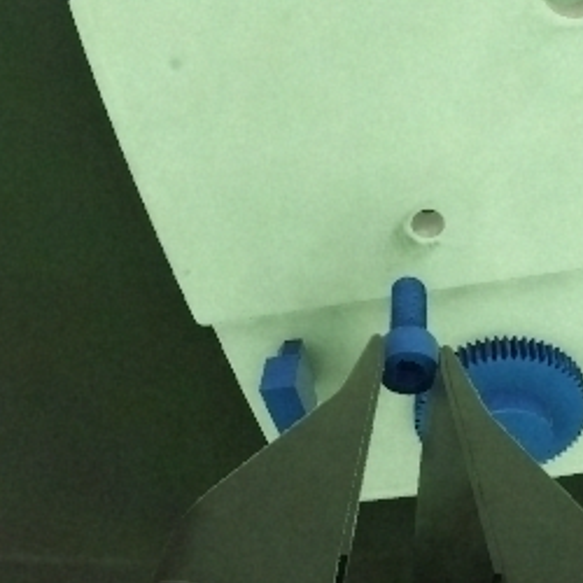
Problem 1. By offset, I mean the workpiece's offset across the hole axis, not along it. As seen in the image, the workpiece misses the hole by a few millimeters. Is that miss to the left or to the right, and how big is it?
To the left, 5.1 mm
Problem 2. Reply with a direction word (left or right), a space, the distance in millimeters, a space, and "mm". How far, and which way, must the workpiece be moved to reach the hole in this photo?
right 5.1 mm
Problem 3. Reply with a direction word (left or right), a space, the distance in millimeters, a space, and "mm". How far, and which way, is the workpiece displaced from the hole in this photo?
left 5.1 mm
